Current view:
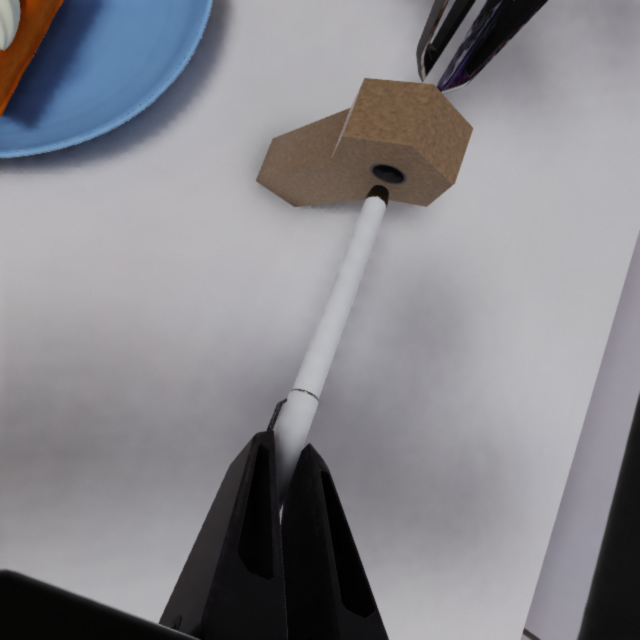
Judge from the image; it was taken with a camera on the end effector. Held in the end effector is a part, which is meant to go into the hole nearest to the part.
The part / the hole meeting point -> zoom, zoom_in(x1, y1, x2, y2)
zoom_in(310, 130, 460, 280)
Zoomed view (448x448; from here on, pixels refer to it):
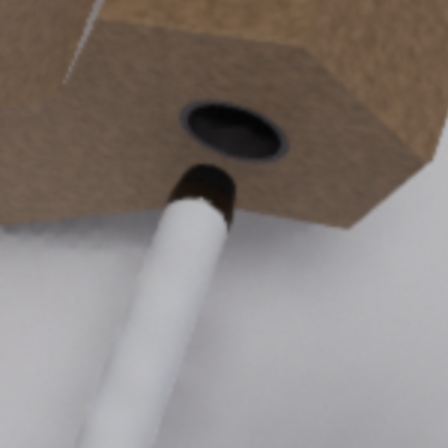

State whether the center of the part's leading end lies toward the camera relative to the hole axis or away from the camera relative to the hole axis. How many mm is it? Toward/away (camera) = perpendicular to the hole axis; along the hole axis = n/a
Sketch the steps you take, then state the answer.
Leading end at (212, 174), hole at (234, 132)
Gap along the axis ≈ 5.0 mm
Pushed straight in, it lands at (224, 141)
Its miss has a component of 11.2 px away from the camera
Scale that way ≈ 3.57 px/mm
Offset = 11.2 / 3.57 = 3.1 mm
=> away, 3.1 mm

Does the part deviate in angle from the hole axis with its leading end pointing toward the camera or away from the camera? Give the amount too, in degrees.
away, 19°

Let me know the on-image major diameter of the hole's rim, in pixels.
98 px

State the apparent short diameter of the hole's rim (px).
46 px

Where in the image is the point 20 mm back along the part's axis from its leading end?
(171, 286)

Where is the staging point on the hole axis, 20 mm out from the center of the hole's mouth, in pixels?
(184, 270)

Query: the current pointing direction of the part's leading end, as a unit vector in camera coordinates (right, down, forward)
[0.31, -0.82, 0.48]

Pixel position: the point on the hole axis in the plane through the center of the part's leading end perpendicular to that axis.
(221, 166)

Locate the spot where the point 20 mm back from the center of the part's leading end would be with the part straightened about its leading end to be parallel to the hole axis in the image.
(163, 312)

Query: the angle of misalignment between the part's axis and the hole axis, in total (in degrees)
19°
